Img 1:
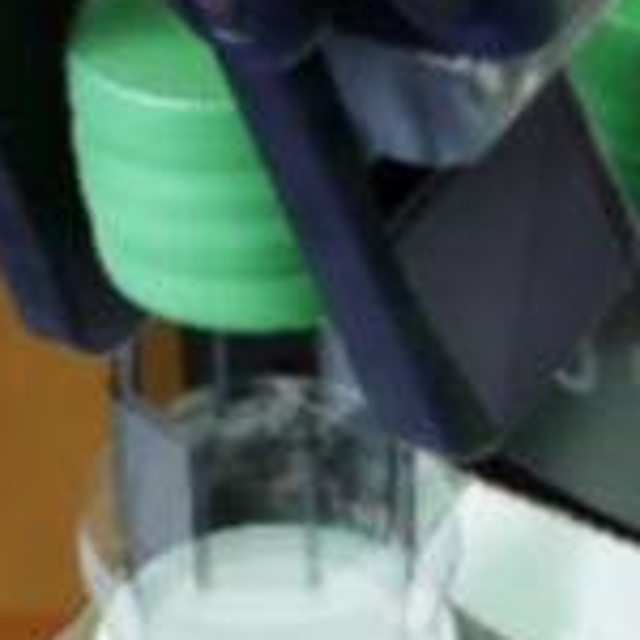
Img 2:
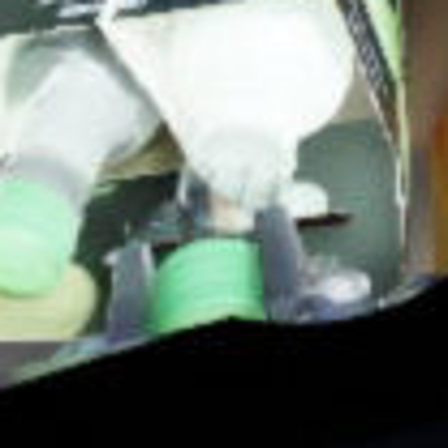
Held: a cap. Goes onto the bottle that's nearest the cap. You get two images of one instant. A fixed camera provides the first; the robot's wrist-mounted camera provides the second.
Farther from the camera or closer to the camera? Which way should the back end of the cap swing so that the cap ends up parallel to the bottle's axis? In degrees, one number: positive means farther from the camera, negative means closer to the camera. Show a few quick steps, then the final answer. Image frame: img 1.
Leading end at (291, 235)
10 mm back along its center line: (268, 104)
If it were straight, that would be at (286, 119)
The difference has a component of 18.4 px farther from the camera
At about 10.01 px/mm, that's 18.4 / 10.01 = 1.8 mm
Its back end leans asin(1.8 / 10) = 10° that way, so its leading end points closer to the camera
=> -10
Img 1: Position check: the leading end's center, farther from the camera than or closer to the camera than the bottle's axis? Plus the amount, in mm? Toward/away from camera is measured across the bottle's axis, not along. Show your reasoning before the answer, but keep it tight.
Img 1: leading end at (291, 235), bottle at (260, 351)
Img 2: leading end at (217, 278), bottle at (225, 238)
Let g be the gap along the axis, d the offset away from img 1's camera, and s the offset to the right in img 1
s ≈ 2.5 mm
In img 1 it looks 7.5 mm out along the axis: 0.74 g + 0.67 d = 7.5
In img 2 it looks 0.0 mm across the axis (right is positive): 0.91 d - 0.41 s = 0.0
Solving: g = 9.1 mm, d = 1.1 mm
=> 1.1 mm farther
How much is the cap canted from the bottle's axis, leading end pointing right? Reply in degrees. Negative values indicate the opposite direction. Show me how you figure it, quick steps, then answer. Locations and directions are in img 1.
Leading end at (291, 235)
10 mm back along its center line: (268, 104)
If it were straight, that would be at (286, 119)
The difference has a component of 17.0 px left
At about 15.38 px/mm, that's 17.0 / 15.38 = 1.1 mm
Its back end leans asin(1.1 / 10) = 6° that way, so its leading end points right
=> 6
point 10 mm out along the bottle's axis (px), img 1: (254, 238)
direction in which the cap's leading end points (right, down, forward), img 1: [0.17, 0.83, 0.53]
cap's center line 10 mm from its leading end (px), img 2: (220, 314)
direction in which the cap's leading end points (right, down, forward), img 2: [-0.05, -0.52, 0.86]
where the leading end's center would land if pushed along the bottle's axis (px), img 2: (223, 247)
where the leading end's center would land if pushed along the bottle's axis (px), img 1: (296, 339)
